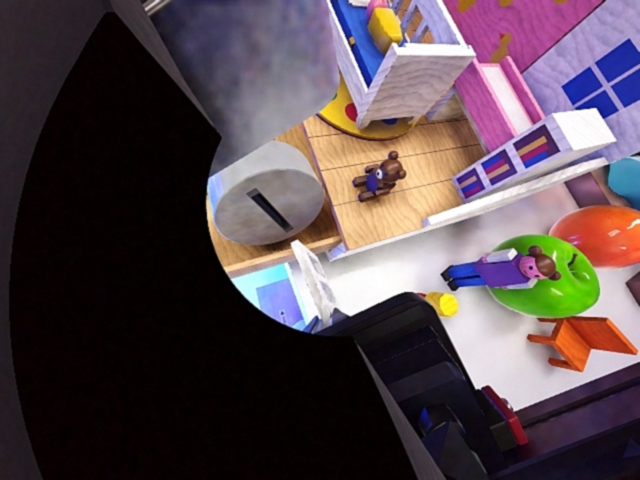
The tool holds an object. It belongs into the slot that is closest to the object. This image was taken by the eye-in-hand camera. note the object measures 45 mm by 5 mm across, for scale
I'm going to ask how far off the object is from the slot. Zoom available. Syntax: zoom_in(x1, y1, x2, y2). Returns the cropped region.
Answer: zoom_in(220, 170, 390, 340)
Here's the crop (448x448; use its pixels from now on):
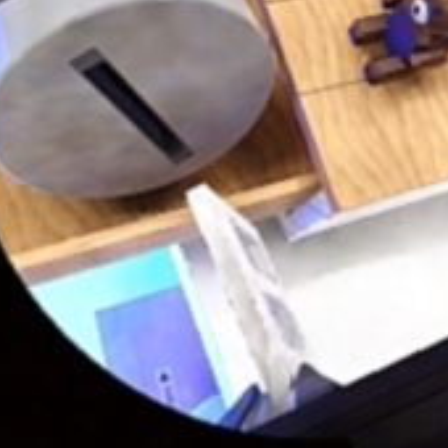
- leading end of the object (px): (225, 213)
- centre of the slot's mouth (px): (141, 115)
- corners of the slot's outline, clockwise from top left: (81, 72), (104, 60), (187, 148), (170, 158)
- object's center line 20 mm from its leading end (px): (255, 281)
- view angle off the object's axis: 69°
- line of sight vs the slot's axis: 52°
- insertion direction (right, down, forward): [-0.38, -0.81, 0.46]
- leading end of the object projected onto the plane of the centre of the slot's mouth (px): (193, 137)
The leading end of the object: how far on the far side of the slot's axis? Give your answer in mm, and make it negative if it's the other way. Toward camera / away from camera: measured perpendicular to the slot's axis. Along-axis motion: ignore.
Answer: 18
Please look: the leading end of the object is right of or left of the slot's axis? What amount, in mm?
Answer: 11 mm right
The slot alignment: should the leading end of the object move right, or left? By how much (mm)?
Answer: 11 mm left
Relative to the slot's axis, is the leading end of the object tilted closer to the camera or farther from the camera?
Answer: closer
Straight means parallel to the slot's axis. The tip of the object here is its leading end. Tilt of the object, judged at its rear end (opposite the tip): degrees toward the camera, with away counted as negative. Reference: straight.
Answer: -5°
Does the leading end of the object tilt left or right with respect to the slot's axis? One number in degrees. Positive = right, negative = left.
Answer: -1
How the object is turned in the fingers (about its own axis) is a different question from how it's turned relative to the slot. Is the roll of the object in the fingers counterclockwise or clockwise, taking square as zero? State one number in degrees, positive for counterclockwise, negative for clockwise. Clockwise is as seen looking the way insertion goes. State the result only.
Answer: 0
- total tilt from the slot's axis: 5°
